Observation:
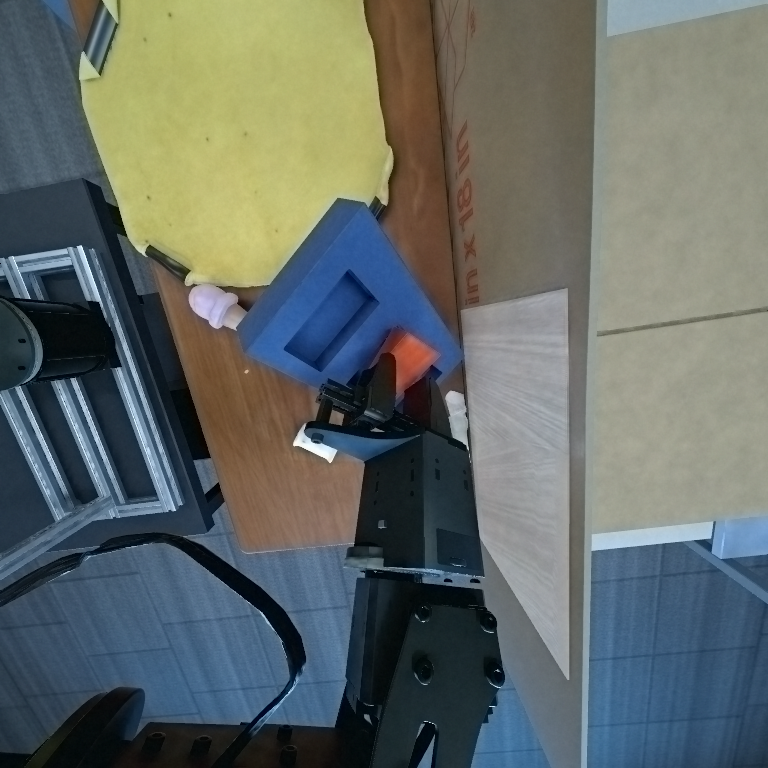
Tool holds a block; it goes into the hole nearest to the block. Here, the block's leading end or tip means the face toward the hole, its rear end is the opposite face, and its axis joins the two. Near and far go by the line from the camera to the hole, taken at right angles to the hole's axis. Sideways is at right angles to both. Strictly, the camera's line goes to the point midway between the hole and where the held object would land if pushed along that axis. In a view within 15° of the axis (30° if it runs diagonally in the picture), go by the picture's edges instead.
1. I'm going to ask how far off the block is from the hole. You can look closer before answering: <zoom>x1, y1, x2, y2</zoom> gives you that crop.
<zoom>310, 300, 460, 450</zoom>
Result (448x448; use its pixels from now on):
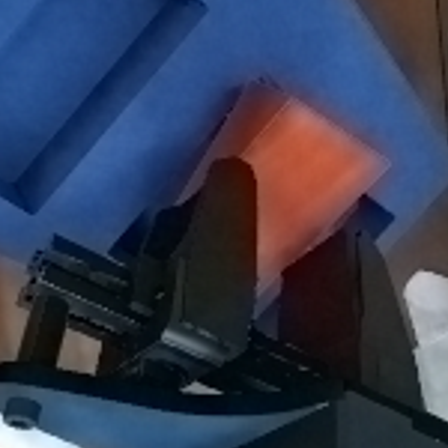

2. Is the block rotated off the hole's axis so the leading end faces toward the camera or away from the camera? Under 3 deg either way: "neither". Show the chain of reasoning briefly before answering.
If it were straight, the block would be seen about 48° from end-on
It's seen about 25° from end-on
Its rear end leans 48 - 25 = 23° toward the camera, so its leading end points away from the camera
Answer: Away

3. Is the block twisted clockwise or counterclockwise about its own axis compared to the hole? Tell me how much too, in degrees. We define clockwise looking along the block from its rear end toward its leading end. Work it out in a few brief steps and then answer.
Across its leading end, its midline runs from (176, 304) to (297, 108)
Matched to the hole, that would run from (160, 294) to (312, 120)
So it's rolled about 10° counterclockwise
Answer: Counterclockwise, 10 deg

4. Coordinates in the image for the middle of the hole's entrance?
(217, 192)

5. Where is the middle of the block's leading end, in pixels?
(235, 208)

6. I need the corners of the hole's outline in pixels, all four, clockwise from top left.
(265, 70), (322, 134), (177, 297), (103, 255)

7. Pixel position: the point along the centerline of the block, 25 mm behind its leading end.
(269, 243)

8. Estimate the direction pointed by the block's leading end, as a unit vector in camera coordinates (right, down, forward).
[-0.28, -0.36, 0.89]

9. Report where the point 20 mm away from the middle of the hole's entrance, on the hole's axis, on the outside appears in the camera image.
(260, 234)

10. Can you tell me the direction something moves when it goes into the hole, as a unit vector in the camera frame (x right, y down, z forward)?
[-0.52, -0.55, 0.65]

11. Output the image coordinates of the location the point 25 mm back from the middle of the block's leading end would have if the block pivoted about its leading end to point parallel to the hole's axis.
(294, 265)

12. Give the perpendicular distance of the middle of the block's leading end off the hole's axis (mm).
0.3 mm
